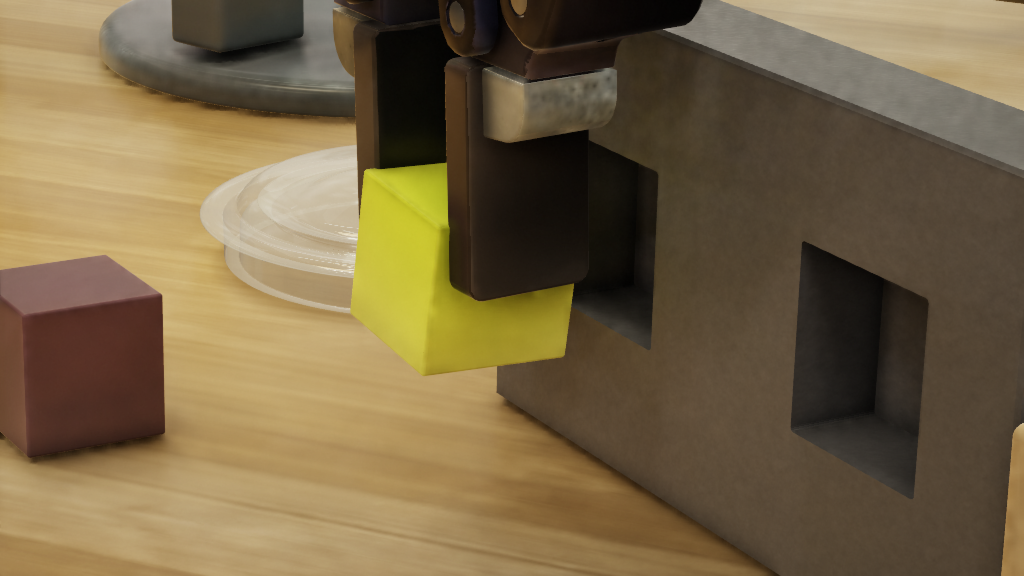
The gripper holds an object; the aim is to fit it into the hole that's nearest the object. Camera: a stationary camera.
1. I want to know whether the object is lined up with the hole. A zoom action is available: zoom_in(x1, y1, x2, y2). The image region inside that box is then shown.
zoom_in(190, 0, 670, 480)
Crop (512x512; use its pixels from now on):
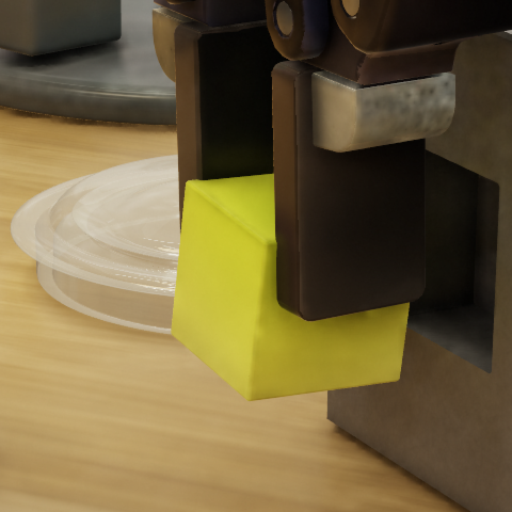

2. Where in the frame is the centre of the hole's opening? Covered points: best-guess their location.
[442, 253]

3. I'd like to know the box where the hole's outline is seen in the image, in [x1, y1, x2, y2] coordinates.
[390, 135, 499, 375]

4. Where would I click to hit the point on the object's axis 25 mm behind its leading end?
[224, 289]

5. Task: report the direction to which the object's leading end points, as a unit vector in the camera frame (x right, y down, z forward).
[0.86, -0.10, 0.50]

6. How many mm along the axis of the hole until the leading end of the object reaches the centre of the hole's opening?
14.8 mm

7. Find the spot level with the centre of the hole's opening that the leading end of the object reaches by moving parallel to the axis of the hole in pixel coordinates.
[450, 259]

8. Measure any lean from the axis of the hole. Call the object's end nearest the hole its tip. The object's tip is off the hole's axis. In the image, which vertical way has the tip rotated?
Down

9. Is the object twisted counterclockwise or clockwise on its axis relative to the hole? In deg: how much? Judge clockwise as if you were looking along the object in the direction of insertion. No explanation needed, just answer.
Clockwise, 6°

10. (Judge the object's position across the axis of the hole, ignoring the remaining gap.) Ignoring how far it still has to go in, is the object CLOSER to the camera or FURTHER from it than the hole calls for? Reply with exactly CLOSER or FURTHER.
CLOSER

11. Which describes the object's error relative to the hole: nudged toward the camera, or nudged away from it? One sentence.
It's nudged toward the camera.

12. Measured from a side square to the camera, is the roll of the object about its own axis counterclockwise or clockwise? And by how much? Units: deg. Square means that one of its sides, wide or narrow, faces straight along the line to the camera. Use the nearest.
Clockwise, 26°

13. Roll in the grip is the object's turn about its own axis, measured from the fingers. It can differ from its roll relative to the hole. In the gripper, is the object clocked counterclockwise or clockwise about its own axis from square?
Clockwise

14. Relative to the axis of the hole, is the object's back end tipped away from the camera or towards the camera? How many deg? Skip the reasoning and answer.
Towards, 1°
